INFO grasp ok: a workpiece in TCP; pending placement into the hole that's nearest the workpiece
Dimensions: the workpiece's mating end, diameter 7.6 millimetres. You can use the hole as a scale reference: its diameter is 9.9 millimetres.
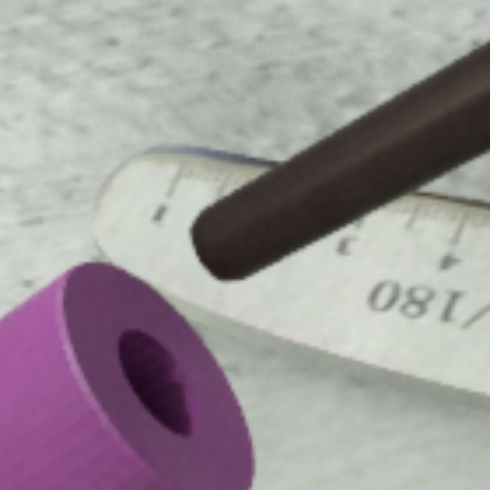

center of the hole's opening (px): (160, 383)
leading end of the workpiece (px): (203, 255)
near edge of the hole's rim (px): (138, 399)
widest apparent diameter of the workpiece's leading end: 77 px
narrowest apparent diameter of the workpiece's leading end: 30 px
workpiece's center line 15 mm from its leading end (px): (356, 170)
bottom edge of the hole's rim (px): (196, 434)
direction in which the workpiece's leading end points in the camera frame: [-0.81, 0.45, 0.39]
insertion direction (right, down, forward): [-0.75, 0.53, 0.40]
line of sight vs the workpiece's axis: 67 degrees
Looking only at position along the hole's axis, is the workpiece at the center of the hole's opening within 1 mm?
no
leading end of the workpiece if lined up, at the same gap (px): (223, 339)
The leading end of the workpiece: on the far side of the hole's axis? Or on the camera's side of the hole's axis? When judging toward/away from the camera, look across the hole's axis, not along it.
far side
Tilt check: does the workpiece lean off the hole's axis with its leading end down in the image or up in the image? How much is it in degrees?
up, 6 degrees
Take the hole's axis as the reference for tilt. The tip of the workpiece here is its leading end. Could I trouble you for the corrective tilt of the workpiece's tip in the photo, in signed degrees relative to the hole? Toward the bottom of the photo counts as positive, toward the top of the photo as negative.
+6°
